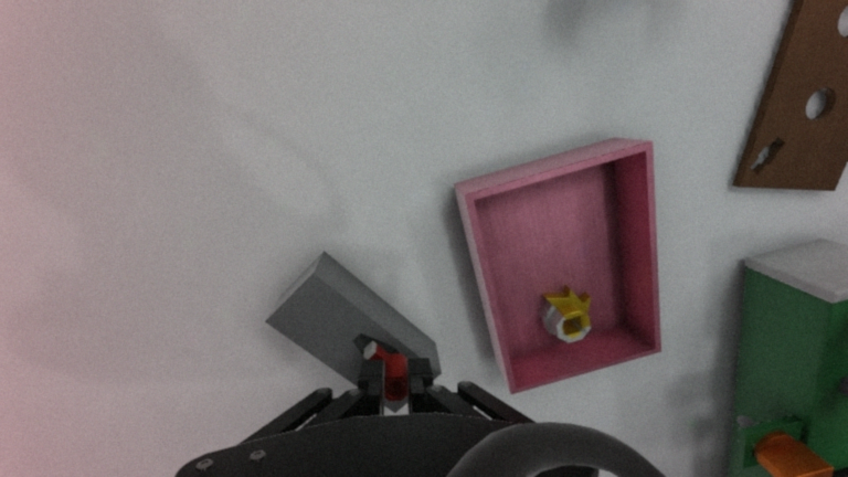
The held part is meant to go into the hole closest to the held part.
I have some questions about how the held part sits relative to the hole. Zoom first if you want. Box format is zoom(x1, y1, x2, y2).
zoom(320, 300, 440, 420)
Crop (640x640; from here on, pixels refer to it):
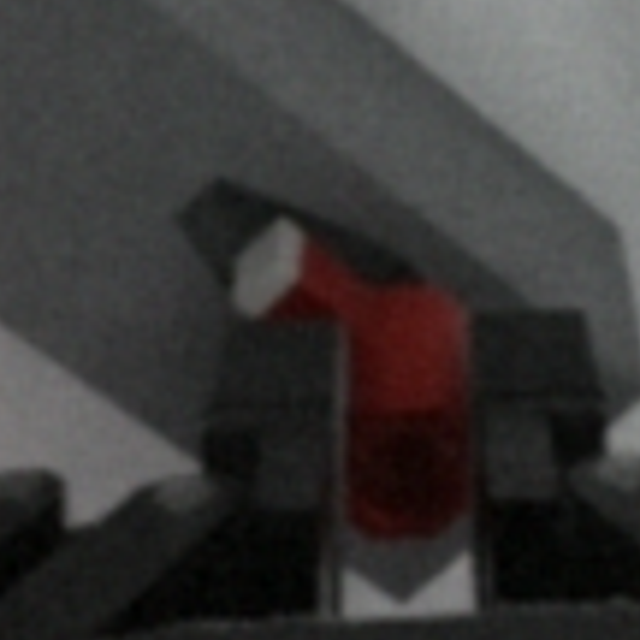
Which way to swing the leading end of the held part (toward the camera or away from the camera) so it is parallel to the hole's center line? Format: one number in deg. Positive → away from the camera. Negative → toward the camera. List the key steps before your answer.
Leading end at (360,316)
10 mm back along its center line: (358,399)
If it were straight, that would be at (359,403)
The difference has a component of 3.7 px toward the camera
At about 11.07 px/mm, that's 3.7 / 11.07 = 0.3 mm
Its back end leans asin(0.3 / 10) = 2° that way, so its leading end points away from the camera
So: -2
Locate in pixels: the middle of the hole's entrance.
(300,277)
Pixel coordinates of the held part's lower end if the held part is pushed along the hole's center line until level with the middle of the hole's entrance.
(360,281)
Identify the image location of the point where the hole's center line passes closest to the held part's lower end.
(298,312)
